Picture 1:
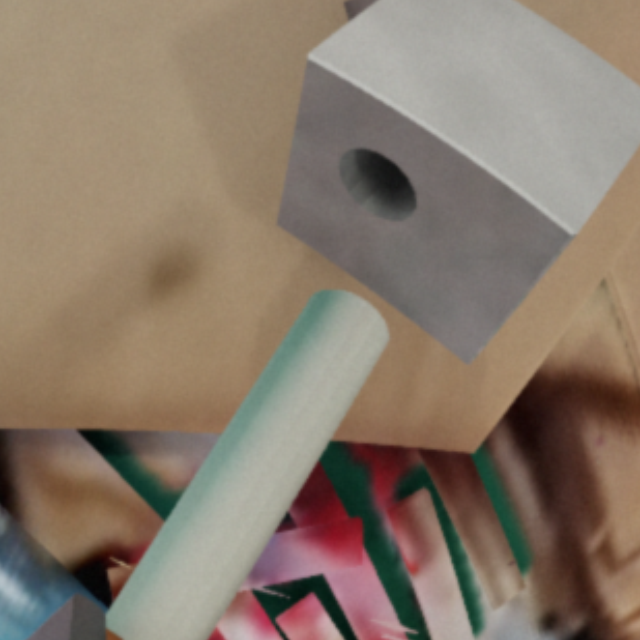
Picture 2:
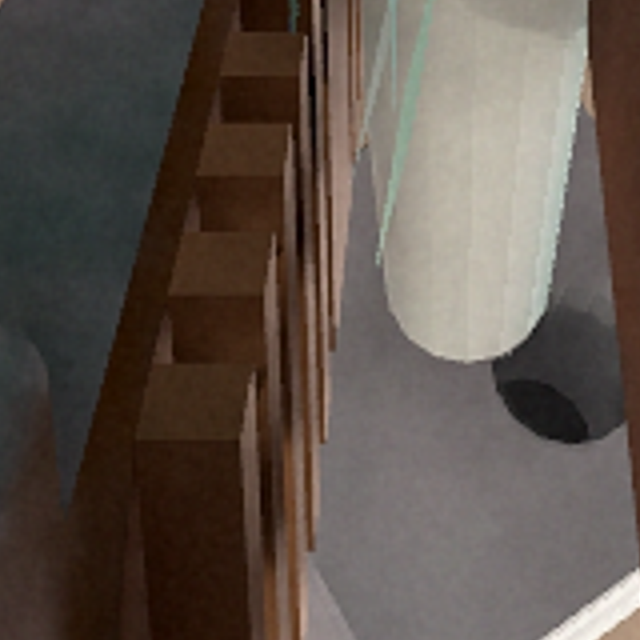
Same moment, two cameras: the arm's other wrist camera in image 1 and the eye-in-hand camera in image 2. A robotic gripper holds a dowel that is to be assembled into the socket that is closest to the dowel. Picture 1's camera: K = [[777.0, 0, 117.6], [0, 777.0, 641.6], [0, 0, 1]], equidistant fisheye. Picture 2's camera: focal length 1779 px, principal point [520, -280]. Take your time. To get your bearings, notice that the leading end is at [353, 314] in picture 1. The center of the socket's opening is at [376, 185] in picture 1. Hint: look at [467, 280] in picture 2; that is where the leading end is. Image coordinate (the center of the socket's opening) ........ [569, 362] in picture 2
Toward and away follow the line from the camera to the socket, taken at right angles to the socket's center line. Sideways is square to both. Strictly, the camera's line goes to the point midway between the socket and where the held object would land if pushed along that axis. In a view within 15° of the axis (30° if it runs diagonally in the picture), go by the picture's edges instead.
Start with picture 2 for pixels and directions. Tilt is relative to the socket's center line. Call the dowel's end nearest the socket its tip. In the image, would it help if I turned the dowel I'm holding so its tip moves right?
No

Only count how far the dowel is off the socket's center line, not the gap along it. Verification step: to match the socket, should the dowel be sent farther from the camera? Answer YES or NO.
YES

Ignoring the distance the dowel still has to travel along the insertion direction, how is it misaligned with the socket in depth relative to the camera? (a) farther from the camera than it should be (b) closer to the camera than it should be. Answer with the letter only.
b

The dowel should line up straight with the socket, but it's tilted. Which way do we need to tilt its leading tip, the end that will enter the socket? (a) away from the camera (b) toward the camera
b

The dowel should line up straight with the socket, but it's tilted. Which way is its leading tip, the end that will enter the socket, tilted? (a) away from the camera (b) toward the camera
a
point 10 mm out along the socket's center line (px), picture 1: [332, 231]
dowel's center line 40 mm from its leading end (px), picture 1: [177, 594]
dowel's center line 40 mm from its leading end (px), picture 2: [474, 29]
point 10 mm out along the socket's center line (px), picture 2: [593, 314]
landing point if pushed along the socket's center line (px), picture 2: [442, 356]
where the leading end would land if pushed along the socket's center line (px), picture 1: [416, 242]

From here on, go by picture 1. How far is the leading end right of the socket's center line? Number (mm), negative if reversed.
8.4

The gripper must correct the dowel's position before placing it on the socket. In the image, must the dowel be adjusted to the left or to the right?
To the left

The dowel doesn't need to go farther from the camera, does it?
No, it doesn't.

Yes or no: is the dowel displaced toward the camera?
No
